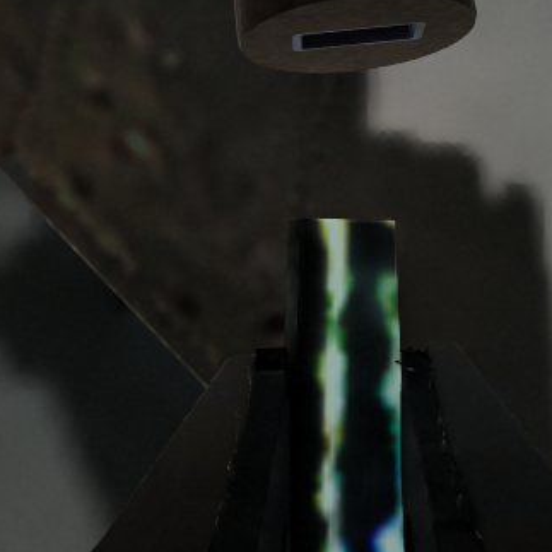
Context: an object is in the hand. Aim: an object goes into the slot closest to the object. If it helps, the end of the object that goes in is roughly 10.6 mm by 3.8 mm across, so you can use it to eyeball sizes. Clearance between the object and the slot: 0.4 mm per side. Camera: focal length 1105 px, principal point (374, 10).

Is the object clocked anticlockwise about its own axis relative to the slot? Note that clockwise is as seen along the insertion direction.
no
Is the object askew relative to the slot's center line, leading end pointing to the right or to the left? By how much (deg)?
6 degrees right
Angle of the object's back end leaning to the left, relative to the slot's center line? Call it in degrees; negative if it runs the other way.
6
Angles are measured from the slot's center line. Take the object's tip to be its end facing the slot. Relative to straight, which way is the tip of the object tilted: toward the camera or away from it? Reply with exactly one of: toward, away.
toward
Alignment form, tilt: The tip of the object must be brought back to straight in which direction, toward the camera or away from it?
The tip must be brought back 3° away from the camera.
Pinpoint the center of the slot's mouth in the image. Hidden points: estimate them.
(358, 36)
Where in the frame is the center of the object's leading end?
(341, 220)
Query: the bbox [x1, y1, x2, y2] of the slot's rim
[301, 23, 417, 49]
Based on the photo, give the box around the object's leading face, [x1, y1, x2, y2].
[287, 216, 396, 223]
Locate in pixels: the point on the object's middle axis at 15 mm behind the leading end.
(342, 390)
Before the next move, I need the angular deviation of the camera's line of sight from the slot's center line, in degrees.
72
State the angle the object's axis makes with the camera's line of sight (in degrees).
84
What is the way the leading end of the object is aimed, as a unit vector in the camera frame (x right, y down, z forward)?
[-0.01, -0.96, 0.29]
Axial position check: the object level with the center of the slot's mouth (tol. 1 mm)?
no
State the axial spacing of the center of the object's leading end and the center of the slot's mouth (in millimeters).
17.8
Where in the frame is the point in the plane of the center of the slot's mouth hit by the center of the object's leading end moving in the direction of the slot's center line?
(321, 39)
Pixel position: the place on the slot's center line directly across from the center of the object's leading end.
(381, 216)
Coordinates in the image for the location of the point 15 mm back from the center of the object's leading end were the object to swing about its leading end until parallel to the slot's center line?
(361, 389)
